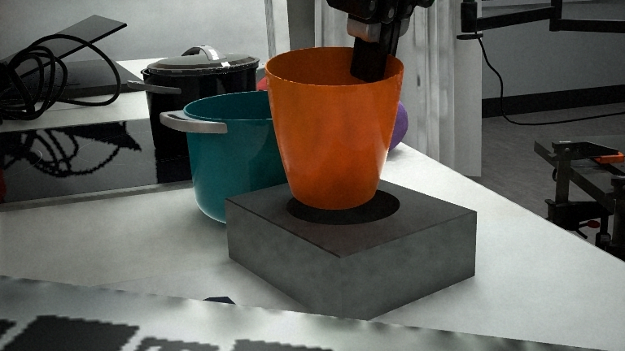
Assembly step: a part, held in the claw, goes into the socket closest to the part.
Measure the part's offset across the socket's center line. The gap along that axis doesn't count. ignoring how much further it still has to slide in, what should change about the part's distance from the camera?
make it closer
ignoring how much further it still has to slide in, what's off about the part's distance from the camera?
it's too far
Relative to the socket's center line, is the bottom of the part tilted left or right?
Left
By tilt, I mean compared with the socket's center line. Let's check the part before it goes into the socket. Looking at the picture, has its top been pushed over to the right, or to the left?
Right
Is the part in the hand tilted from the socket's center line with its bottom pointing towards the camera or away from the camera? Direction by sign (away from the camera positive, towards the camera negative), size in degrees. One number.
9
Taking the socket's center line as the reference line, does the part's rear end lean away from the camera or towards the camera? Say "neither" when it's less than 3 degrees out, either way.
Towards
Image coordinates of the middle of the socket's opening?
(342, 204)
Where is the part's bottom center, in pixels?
(333, 190)
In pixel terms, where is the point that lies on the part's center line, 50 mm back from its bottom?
(333, 113)
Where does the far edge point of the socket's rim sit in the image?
(342, 186)
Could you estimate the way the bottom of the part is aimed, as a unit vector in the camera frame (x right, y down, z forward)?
[0.01, 0.90, 0.44]
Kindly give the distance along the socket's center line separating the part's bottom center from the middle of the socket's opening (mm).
4.5 mm
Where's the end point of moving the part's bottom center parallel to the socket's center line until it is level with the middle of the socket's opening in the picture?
(333, 197)
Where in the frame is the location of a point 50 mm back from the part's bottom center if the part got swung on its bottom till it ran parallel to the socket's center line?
(330, 109)
